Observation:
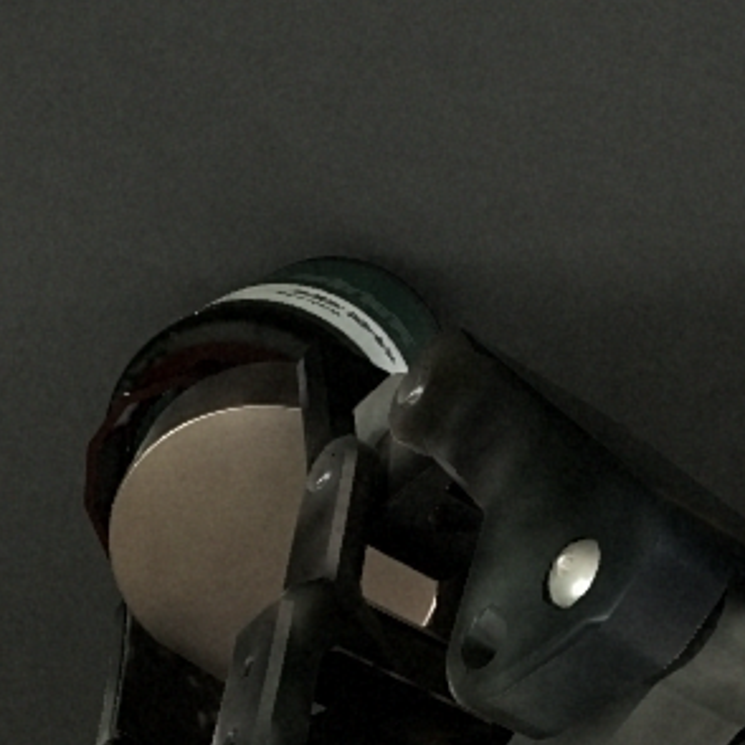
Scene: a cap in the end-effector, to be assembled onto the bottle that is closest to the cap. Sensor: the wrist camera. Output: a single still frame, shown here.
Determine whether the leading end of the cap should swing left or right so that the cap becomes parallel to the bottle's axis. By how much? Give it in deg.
Right, 9°

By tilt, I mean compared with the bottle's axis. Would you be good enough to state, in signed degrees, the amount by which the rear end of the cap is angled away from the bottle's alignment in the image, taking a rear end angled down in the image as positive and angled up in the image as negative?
+9°

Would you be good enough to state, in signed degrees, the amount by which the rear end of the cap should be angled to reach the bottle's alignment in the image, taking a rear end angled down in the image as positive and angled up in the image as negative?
-9°

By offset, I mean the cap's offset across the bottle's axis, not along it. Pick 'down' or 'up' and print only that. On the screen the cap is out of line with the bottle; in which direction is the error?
up

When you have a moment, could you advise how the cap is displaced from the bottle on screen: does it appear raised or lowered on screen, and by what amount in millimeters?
Raised, 5 mm
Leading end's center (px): (286, 506)
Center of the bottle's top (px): (198, 500)
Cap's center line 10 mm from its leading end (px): (279, 535)
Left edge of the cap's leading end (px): (134, 502)
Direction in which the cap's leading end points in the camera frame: [0.14, -0.46, 0.88]
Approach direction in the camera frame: [0.29, -0.31, 0.90]
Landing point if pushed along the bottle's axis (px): (305, 485)
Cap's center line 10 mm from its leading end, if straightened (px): (270, 526)
